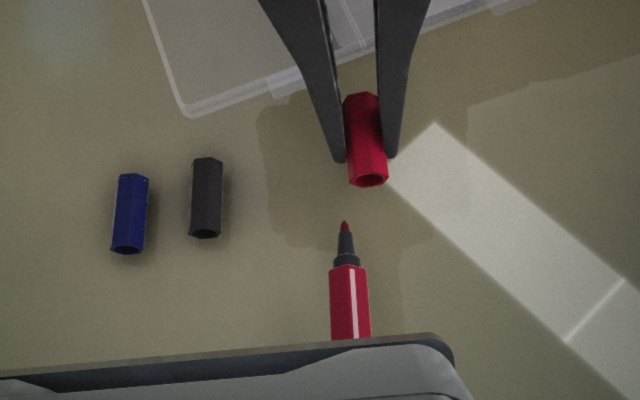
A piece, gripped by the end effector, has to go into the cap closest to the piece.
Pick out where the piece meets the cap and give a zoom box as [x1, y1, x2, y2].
[250, 120, 480, 350]
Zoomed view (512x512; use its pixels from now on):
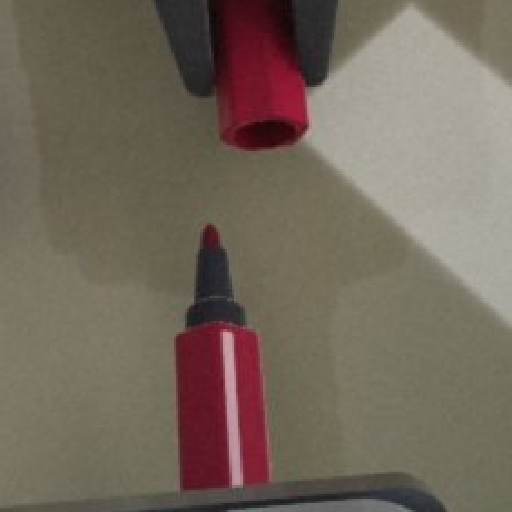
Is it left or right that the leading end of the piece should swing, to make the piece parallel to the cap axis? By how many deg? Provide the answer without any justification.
1° left
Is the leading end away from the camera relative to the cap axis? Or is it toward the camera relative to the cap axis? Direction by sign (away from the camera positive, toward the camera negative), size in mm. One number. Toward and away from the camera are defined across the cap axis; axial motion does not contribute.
-4
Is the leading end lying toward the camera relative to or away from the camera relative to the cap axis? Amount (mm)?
4 mm toward
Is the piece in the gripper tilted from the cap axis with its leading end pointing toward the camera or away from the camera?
away
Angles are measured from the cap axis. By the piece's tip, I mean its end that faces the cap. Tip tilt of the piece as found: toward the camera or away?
As found, the tip is tilted 16° away from the camera.
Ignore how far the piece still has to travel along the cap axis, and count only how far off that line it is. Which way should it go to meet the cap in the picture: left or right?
Right
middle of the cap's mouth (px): (264, 134)
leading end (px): (209, 223)
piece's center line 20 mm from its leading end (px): (218, 363)
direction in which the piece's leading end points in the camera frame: [-0.03, -0.79, 0.62]
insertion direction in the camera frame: [-0.07, -0.92, 0.38]
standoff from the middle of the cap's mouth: 13 mm
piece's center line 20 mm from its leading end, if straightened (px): (223, 382)
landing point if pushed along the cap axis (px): (201, 127)
